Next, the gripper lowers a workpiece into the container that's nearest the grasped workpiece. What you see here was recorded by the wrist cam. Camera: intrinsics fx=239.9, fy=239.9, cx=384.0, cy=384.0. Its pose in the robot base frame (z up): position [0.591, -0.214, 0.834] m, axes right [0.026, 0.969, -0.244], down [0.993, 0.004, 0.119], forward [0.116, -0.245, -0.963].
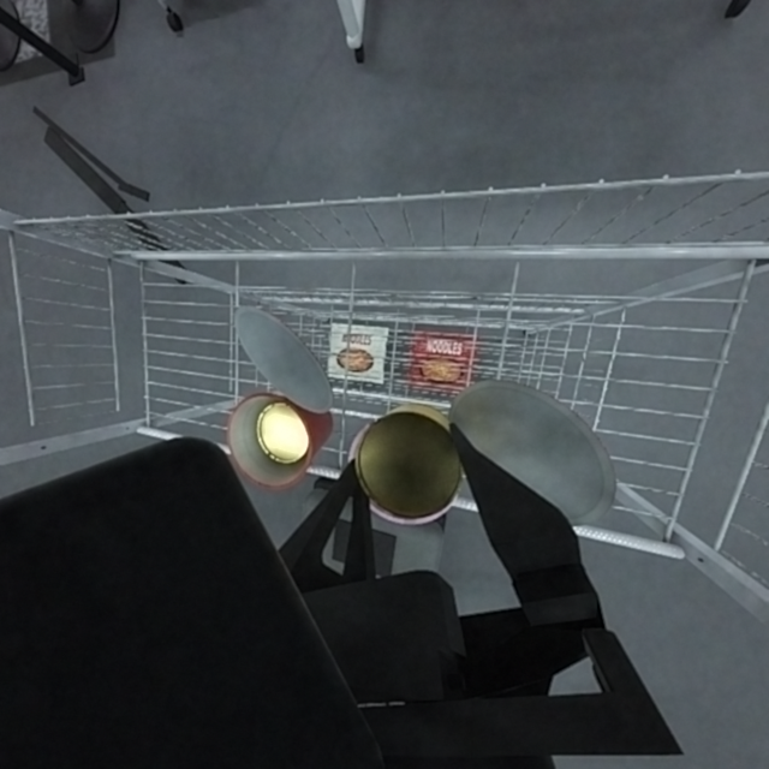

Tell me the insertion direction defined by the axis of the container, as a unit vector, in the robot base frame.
[0.00, 0.00, -1.00]
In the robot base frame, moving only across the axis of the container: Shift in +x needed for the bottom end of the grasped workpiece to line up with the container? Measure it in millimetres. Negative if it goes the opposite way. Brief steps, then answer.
Move right ≈ -3.2 mm, along [0.33, 0.94, 0.00]
Move away from the camera ≈ 30.9 mm, along [0.94, -0.33, 0.00]
x: -3.2 × 0.33 + 30.9 × 0.94 = 28.0 mm
Answer: 28.0
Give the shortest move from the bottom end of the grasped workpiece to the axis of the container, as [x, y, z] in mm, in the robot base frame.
[28.1, -13.2, 0.0]
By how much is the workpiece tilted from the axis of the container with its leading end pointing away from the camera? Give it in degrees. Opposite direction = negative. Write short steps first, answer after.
If it were straight, the workpiece would be seen about 22° from end-on
It's seen about 18° from end-on
Its tail end leans 22 - 18 = 4° toward the camera, so its leading end points away from the camera
Answer: 4
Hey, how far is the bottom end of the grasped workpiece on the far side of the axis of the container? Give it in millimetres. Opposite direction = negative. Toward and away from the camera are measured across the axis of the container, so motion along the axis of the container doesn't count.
-30.9
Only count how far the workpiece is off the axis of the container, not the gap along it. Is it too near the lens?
Yes
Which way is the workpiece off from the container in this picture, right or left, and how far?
Right, 3.2 mm
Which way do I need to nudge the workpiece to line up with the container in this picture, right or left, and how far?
Left, 3.2 mm
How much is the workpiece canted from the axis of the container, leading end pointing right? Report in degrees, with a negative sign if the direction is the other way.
2
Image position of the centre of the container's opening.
(401, 470)
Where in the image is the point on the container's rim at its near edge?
(418, 422)
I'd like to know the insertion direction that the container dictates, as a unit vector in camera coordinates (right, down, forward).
[0.24, -0.12, 0.96]
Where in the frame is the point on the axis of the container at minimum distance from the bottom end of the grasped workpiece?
(398, 479)
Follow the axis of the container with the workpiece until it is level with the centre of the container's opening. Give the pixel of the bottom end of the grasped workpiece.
(417, 437)
